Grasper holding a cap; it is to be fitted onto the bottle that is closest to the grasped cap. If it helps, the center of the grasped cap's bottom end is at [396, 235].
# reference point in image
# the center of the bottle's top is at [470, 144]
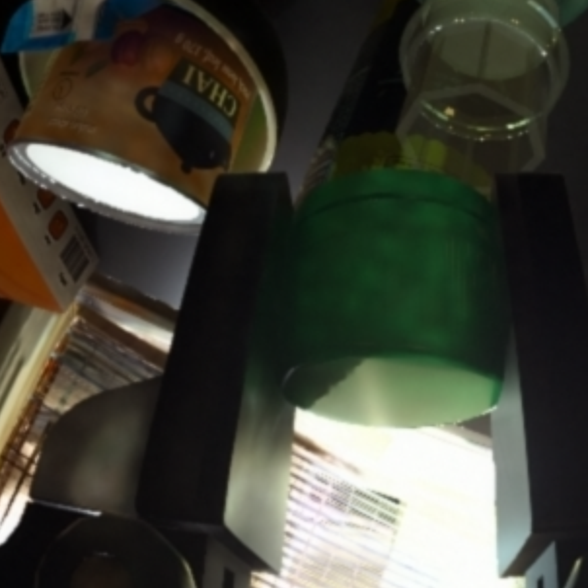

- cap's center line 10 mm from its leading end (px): [394, 312]
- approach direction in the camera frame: [0.21, -0.75, 0.62]
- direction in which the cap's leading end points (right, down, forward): [0.04, -0.83, 0.56]
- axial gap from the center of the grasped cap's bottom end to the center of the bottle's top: 17.3 mm
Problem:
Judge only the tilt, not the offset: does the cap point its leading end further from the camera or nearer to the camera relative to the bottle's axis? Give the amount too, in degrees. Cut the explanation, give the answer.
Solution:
4.9 degrees nearer
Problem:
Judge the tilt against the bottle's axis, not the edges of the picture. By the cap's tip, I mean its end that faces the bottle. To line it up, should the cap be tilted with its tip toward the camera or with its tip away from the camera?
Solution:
Tilt it 4.9° with its tip away from the camera.
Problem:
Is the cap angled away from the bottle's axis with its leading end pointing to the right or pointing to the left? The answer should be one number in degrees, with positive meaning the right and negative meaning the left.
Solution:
-10.5
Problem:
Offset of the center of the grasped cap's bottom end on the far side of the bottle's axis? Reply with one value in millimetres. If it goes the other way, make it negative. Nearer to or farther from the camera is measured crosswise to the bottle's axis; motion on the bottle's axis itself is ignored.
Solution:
0.8
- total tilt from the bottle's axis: 11.6 degrees
